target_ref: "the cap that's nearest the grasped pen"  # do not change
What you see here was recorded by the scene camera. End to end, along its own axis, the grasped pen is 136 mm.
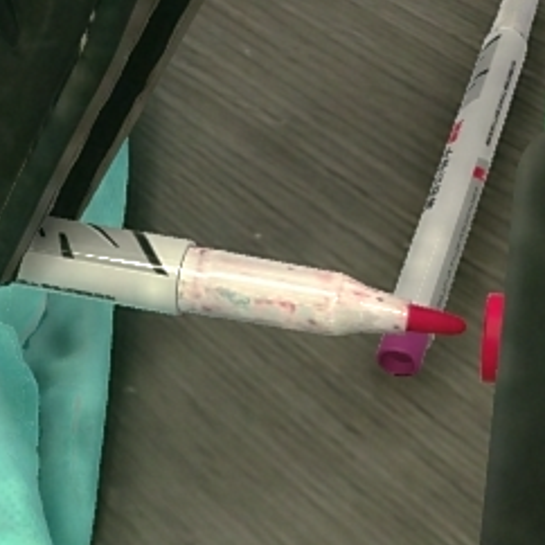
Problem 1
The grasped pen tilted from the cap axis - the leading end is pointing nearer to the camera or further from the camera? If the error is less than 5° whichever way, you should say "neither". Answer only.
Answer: neither
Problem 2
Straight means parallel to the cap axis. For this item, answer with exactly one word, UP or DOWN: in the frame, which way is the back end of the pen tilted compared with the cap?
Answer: UP
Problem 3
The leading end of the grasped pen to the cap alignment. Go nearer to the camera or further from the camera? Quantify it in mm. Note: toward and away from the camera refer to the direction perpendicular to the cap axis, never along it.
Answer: Unclear from this view: somewhere between 16.0 mm nearer and 10.0 mm further. A closer look or another angle would help.
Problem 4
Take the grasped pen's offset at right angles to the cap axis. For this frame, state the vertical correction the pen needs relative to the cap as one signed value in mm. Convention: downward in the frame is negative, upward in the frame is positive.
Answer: -1.1 mm
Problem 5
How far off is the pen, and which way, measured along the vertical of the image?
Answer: 1.1 mm toward the top
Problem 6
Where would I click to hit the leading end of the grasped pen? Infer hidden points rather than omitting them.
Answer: [465, 327]
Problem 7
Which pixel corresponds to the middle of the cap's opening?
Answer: [484, 338]
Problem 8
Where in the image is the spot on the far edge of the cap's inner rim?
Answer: [486, 338]
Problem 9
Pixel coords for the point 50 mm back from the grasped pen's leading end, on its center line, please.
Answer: [88, 260]
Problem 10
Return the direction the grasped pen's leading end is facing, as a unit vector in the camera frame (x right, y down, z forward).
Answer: [0.94, 0.18, -0.29]
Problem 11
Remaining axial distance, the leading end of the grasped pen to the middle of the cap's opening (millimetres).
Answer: 2.6 mm
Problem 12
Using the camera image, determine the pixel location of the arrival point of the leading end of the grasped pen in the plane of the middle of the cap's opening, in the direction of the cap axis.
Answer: [487, 329]
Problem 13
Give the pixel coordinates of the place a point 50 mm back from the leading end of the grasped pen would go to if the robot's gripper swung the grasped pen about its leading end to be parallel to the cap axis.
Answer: [87, 295]
